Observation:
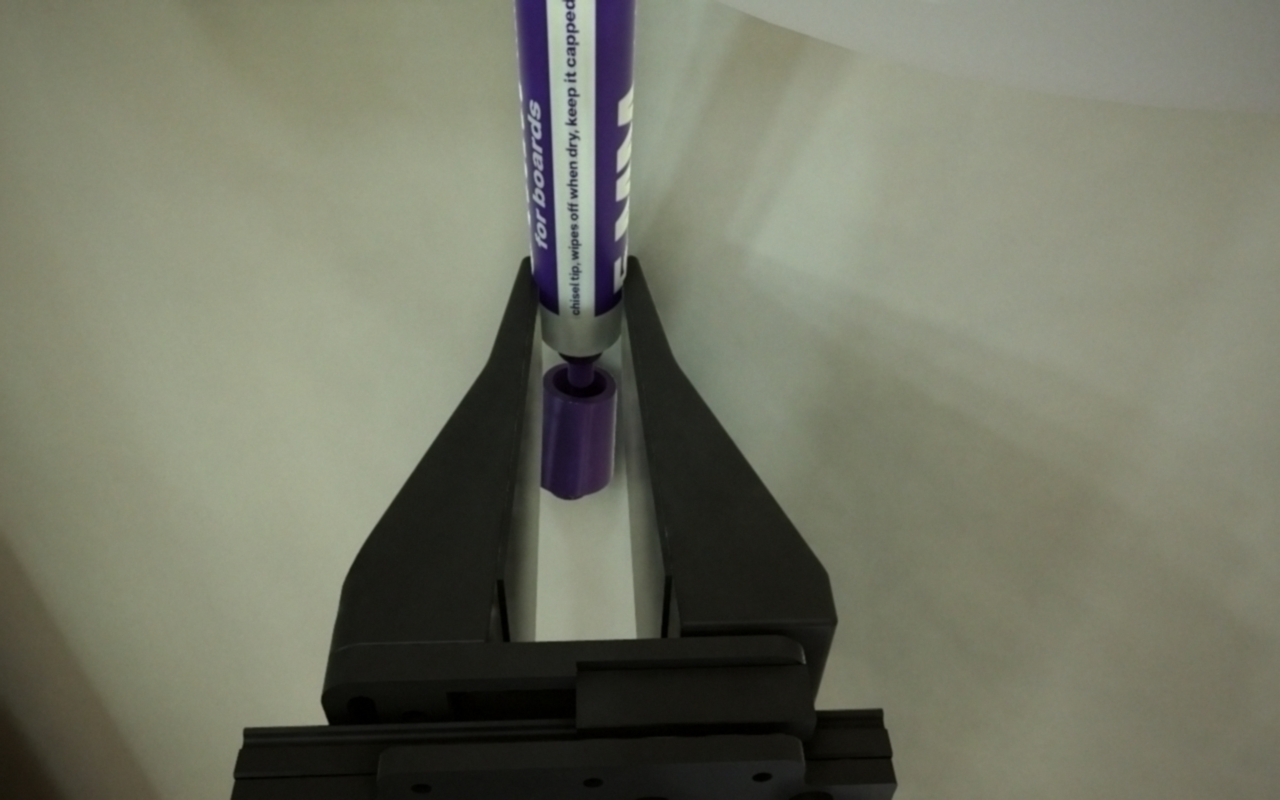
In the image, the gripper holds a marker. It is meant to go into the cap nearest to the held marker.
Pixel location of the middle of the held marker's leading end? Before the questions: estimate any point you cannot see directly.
[581, 383]
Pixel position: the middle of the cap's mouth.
[579, 381]
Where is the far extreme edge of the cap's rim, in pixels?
[581, 366]
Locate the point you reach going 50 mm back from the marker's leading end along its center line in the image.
[578, 202]
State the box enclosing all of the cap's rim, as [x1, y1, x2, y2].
[552, 366, 606, 397]
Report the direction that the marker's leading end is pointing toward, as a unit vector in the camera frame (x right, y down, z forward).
[-0.04, 0.58, 0.82]
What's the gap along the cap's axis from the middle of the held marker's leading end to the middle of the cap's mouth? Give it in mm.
1 mm
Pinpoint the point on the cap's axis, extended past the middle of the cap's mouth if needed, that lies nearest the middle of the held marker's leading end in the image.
[580, 376]
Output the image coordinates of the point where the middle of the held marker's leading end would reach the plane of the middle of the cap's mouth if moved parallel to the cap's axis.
[580, 388]
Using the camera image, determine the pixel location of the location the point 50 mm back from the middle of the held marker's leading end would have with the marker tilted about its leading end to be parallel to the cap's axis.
[606, 147]
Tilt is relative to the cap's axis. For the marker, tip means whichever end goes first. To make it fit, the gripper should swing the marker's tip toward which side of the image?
Left
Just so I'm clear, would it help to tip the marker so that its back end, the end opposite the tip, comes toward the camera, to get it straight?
No
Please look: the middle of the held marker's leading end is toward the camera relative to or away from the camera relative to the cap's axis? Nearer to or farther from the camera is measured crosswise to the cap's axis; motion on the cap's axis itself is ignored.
toward
